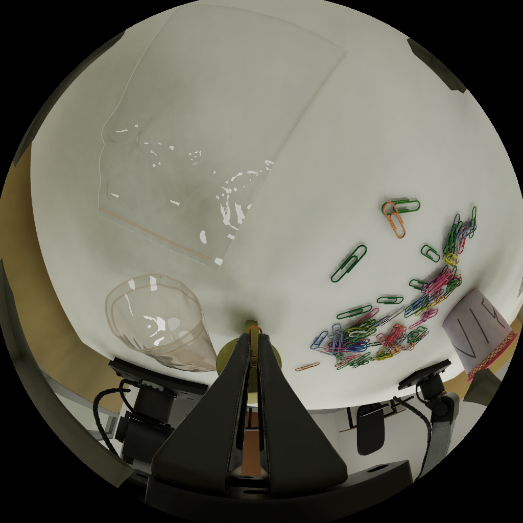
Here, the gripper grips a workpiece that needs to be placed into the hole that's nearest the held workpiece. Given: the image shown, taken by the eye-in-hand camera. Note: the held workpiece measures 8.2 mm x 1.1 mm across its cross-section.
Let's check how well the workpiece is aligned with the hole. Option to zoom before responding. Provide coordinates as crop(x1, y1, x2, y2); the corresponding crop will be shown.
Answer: crop(220, 300, 320, 400)
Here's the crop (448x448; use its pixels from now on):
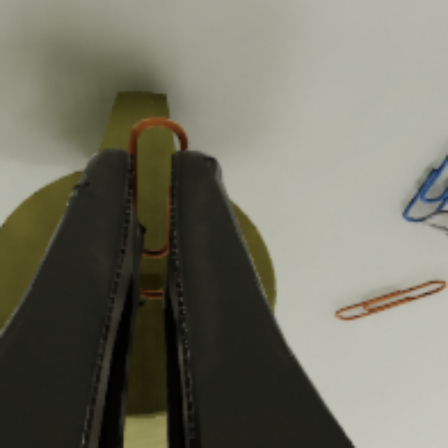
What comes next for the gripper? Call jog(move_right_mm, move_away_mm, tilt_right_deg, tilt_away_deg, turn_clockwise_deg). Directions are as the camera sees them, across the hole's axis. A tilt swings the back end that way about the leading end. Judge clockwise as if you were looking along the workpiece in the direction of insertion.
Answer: jog(-3.1, 5.1, -1, -18, -2)
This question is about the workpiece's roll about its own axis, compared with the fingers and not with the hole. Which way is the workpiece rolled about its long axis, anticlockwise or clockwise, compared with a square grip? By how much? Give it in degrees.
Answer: Clockwise, 3.3 degrees
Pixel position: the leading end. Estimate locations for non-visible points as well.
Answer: (150, 297)
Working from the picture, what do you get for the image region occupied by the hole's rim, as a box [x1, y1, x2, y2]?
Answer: [93, 271, 162, 290]
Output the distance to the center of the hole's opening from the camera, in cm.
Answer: 12.5 cm
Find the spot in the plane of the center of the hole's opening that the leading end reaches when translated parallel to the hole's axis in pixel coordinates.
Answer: (150, 311)
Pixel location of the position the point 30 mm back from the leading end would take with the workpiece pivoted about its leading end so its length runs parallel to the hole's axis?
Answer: (151, 186)
